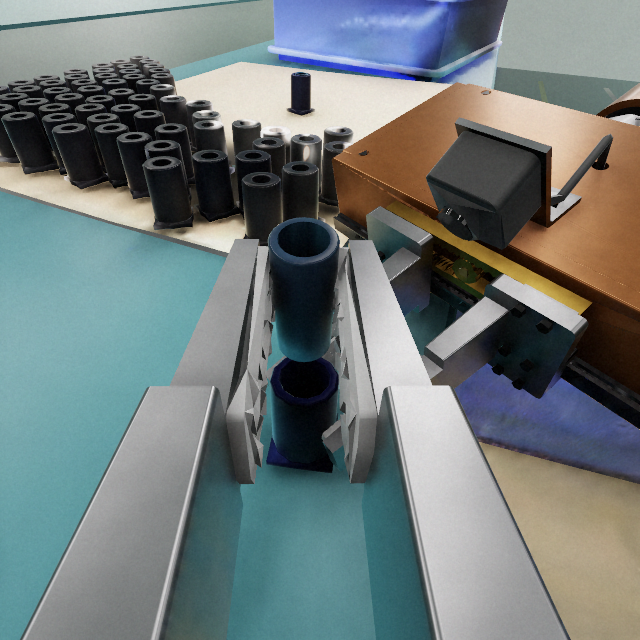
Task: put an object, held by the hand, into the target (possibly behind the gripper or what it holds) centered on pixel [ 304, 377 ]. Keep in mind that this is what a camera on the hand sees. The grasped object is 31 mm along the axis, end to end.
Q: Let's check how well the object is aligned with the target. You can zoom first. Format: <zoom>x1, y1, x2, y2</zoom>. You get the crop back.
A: <zoom>120, 160, 440, 480</zoom>
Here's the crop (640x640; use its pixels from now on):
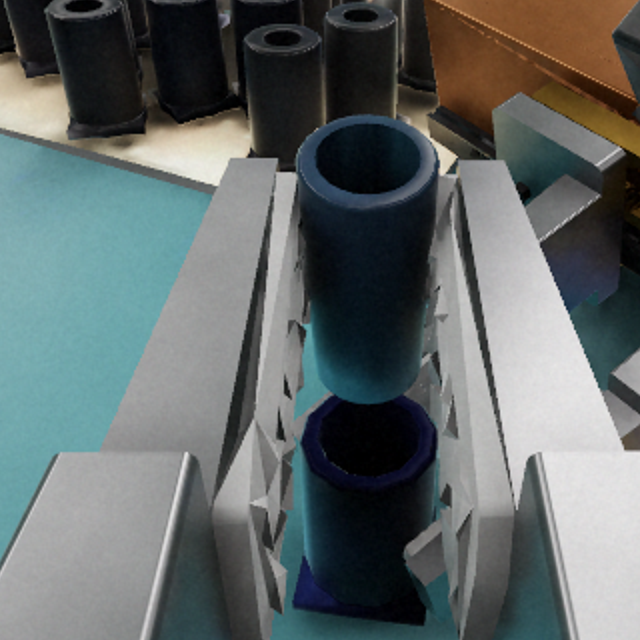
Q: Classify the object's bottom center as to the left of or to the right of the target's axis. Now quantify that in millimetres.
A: 0 mm
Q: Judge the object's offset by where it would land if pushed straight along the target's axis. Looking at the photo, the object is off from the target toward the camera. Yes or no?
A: Yes
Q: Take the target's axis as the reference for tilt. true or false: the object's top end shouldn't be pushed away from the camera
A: false
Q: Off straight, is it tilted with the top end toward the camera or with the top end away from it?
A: Top toward
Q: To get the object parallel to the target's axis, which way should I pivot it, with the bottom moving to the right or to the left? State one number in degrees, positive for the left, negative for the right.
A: 0
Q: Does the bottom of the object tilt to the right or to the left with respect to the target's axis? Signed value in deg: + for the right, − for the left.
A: 0
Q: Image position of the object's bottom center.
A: [368, 360]
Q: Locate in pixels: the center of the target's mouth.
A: [369, 434]
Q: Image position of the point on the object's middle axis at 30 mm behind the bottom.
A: [368, 166]
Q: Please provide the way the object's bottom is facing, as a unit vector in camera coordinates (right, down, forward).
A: [-0.03, 0.61, 0.79]
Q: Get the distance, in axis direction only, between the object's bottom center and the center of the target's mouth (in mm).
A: 18 mm
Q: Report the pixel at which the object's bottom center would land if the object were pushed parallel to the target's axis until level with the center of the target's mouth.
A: [366, 458]
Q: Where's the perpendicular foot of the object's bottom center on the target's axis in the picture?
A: [371, 336]
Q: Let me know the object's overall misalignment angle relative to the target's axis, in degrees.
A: 11 deg
